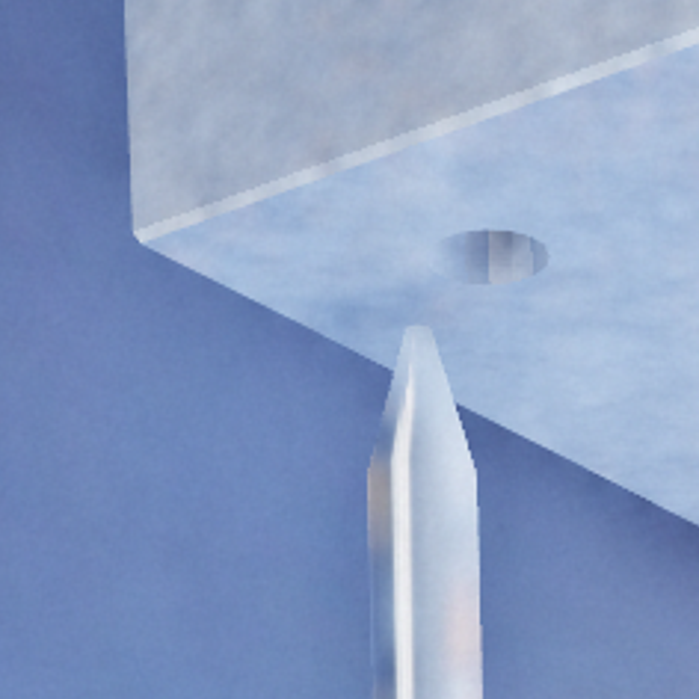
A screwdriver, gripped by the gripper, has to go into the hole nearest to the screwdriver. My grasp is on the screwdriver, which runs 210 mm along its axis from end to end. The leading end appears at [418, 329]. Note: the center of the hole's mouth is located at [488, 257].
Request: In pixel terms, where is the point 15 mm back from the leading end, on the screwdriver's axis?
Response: [423, 598]

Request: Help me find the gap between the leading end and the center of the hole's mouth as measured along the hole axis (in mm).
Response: 2.6 mm

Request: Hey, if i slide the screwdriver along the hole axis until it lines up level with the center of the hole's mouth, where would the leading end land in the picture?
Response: [416, 284]

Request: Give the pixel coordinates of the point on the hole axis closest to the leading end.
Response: [490, 303]

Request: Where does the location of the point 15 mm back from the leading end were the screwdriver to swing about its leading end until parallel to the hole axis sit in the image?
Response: [430, 595]

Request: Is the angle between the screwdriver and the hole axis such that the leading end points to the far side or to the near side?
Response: near side

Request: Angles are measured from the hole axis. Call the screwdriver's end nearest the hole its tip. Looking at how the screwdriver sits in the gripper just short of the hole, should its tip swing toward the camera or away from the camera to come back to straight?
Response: Its tip should swing 2° away from the camera.

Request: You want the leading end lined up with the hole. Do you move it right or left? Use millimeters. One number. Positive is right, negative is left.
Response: 4.0

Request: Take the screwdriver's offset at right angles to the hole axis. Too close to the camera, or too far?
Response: Too far.

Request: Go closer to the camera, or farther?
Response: Closer.

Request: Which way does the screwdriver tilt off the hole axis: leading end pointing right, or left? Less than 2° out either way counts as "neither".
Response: neither
